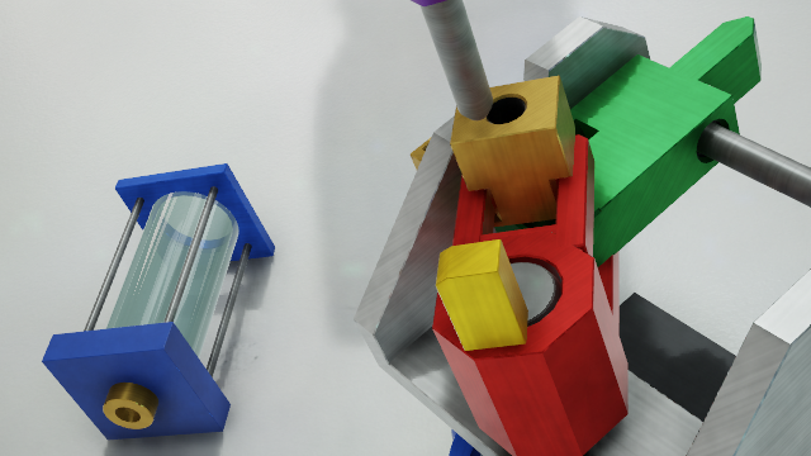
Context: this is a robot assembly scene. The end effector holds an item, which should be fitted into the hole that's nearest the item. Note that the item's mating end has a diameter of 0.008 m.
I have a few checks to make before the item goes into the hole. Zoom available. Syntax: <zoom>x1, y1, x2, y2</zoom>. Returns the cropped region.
<zoom>390, 0, 590, 200</zoom>
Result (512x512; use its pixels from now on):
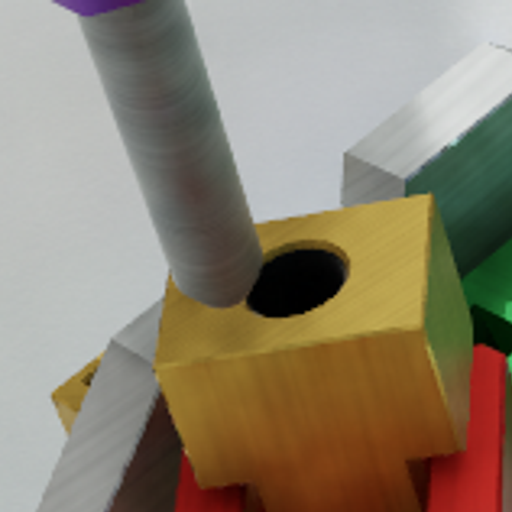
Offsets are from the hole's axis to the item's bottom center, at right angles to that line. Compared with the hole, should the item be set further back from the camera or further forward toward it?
Further back
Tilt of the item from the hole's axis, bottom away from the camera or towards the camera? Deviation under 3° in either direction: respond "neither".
away
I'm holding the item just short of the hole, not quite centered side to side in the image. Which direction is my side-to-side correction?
Rightward.
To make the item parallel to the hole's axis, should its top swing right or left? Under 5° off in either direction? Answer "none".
none
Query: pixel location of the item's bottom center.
(223, 283)
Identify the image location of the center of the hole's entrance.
(293, 279)
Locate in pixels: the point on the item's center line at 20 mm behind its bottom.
(184, 165)
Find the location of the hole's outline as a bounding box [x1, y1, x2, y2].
[245, 244, 342, 313]
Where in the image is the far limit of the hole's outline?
(282, 249)
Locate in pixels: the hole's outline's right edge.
(342, 261)
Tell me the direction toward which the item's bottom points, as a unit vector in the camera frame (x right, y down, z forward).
[0.21, 0.39, 0.90]
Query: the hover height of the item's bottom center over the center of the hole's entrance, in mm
3.7
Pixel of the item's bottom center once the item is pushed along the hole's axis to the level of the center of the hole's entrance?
(235, 315)
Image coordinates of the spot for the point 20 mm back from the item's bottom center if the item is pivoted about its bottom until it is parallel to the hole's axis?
(156, 102)
